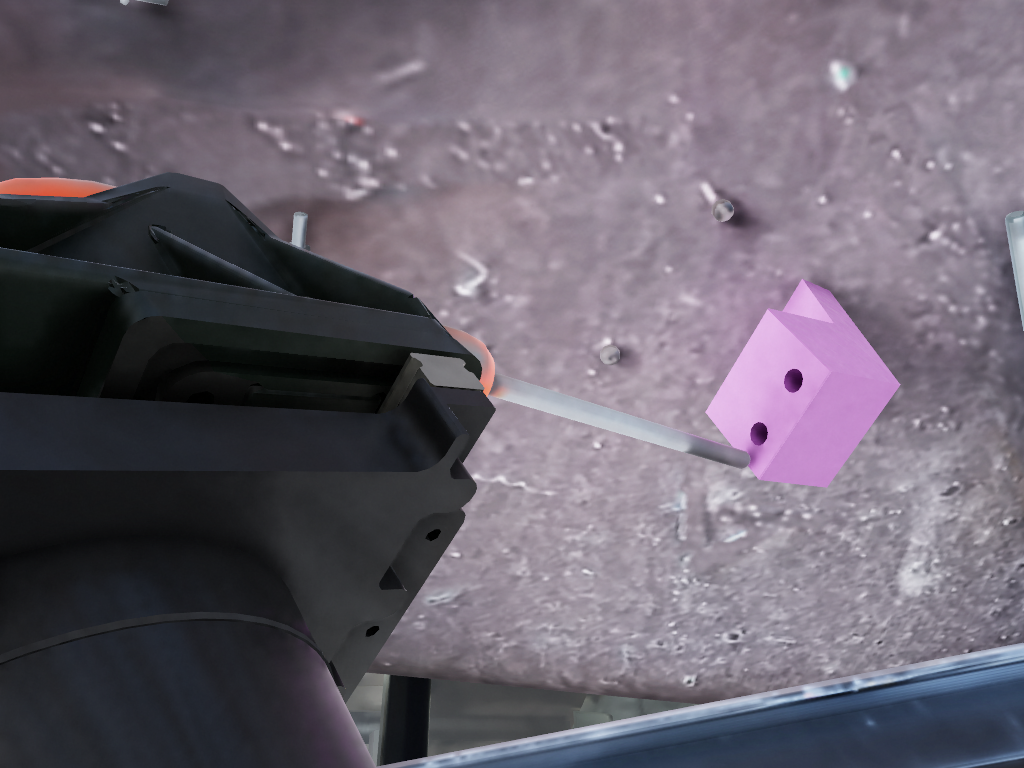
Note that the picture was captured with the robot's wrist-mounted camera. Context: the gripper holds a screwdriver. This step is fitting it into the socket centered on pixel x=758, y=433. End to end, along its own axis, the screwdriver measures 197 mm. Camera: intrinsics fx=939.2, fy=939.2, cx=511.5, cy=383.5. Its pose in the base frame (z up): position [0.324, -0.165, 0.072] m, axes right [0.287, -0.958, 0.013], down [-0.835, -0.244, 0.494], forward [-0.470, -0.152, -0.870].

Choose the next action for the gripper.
Swing the screwdriver's rear end 8° toward the bottom of the picture, pivoting on its leading end. Shift the screwdriver 8 mm toward the top of the picture and 4 mm to the near side. Then slide it straight in.

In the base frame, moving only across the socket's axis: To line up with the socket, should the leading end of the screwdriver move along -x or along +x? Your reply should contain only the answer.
+x

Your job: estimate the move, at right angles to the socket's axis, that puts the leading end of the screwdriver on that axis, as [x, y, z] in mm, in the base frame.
[8.7, -0.3, -1.4]

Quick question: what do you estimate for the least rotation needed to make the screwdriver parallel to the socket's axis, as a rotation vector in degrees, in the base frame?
[3, -3, 6]

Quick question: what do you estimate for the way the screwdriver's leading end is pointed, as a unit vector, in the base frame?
[-0.21, -0.94, -0.28]

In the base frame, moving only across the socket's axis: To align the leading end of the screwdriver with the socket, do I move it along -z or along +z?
-z
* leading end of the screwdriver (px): (745, 460)
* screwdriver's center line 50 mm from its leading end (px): (606, 417)
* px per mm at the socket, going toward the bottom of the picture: 3.6
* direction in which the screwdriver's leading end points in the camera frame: [0.83, 0.26, 0.48]

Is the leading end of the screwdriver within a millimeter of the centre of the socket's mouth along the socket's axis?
yes
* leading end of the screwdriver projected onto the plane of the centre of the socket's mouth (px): (746, 461)
